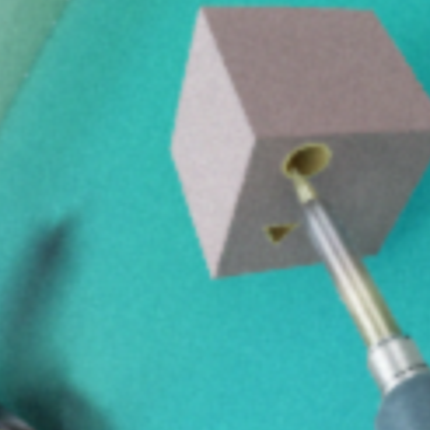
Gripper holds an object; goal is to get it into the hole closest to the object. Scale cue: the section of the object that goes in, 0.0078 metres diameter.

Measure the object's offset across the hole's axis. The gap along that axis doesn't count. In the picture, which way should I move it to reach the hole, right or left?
right

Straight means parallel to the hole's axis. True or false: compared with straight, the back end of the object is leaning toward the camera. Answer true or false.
true

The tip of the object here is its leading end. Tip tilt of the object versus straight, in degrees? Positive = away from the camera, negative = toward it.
+7°

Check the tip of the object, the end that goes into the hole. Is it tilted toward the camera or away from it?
Away from it

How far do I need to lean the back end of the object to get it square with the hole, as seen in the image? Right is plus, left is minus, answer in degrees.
-3°

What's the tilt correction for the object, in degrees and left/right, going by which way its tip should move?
3° right
